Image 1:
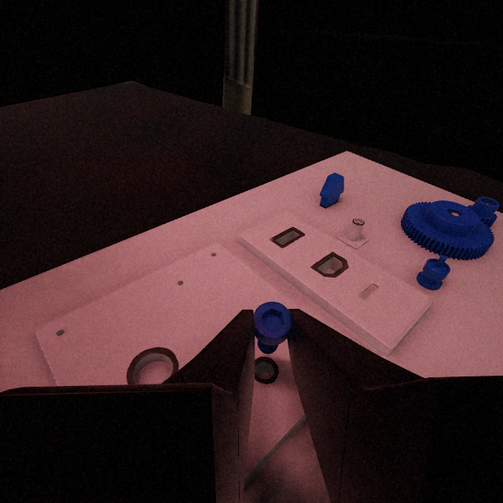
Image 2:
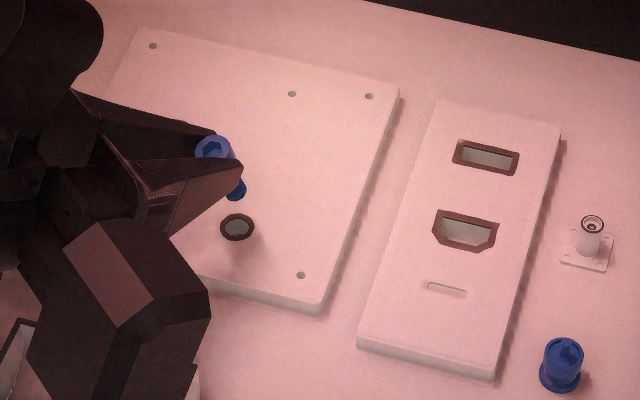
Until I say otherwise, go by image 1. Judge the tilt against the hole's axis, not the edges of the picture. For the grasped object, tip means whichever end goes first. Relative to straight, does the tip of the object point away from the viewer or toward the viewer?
away

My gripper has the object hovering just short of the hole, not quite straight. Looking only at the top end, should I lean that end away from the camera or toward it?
Away from the camera.
